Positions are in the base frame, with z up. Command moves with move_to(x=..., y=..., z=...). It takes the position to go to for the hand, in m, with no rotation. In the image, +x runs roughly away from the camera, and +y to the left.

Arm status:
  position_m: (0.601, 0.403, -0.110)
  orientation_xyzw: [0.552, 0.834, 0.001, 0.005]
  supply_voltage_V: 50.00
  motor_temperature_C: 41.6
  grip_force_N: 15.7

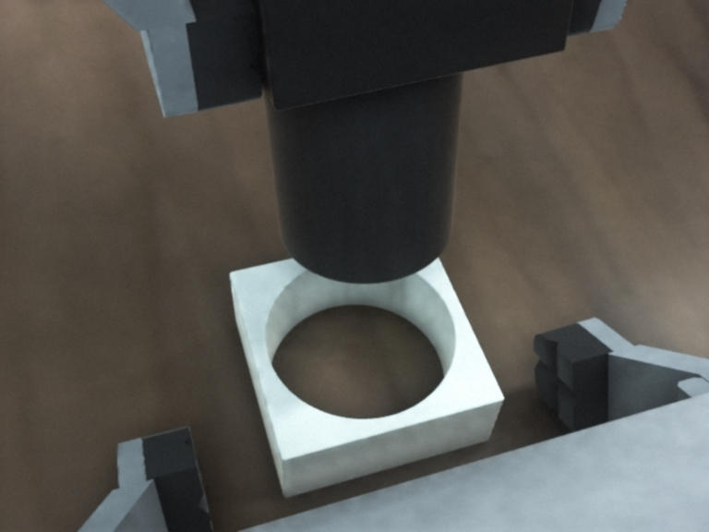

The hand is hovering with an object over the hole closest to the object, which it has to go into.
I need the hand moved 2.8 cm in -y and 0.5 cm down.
move_to(x=0.601, y=0.375, z=-0.115)
